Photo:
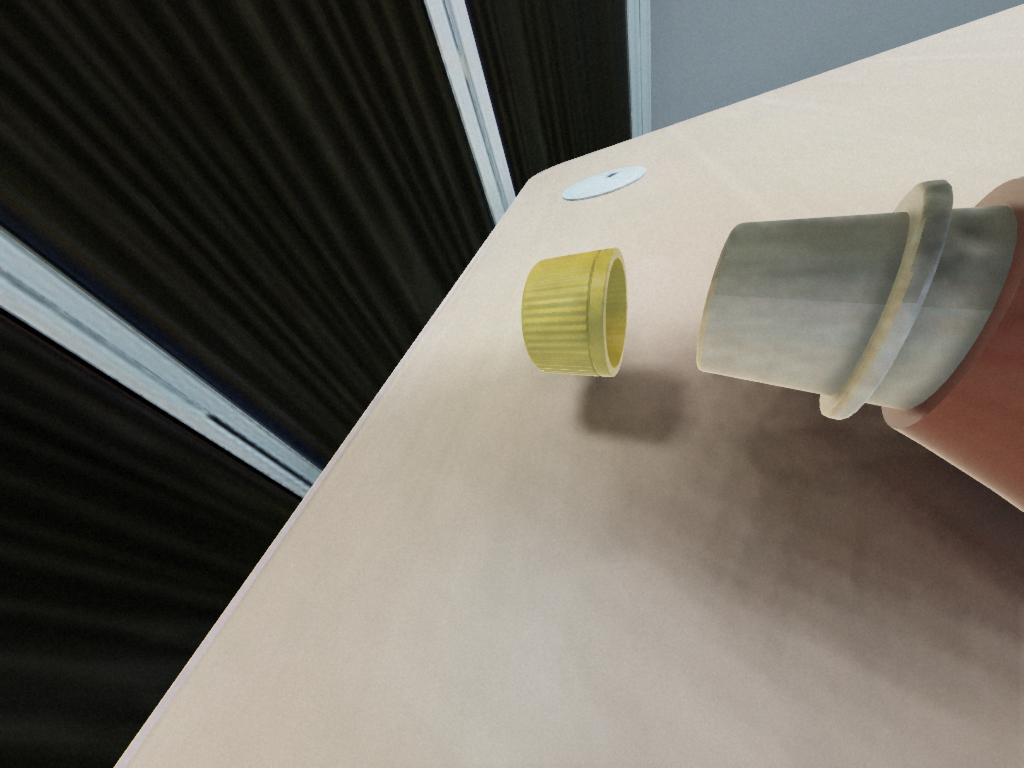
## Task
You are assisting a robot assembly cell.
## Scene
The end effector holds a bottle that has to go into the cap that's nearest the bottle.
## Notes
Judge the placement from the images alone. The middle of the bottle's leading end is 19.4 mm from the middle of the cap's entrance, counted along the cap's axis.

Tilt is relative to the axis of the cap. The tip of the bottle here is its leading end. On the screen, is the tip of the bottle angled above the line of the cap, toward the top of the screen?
Yes
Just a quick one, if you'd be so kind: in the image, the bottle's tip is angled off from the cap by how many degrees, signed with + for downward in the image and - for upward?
-8.3°
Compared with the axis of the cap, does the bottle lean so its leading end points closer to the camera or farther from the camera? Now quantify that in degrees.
farther, 11.7 deg
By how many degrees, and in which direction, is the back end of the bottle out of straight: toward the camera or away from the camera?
11.7°, toward the camera
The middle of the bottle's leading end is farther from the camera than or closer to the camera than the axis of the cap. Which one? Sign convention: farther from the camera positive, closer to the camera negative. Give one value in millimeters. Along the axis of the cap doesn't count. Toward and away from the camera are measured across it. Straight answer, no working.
-10
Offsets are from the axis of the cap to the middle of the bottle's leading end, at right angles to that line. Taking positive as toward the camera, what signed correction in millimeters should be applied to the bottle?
-10 mm
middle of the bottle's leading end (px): (717, 302)
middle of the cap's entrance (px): (617, 314)
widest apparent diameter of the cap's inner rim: 109 px
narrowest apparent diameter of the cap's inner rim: 21 px
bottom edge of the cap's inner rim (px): (616, 367)
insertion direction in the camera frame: [-0.87, -0.06, 0.49]
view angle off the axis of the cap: 79.5 deg
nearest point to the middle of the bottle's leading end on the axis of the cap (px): (712, 310)
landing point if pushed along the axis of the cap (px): (608, 308)
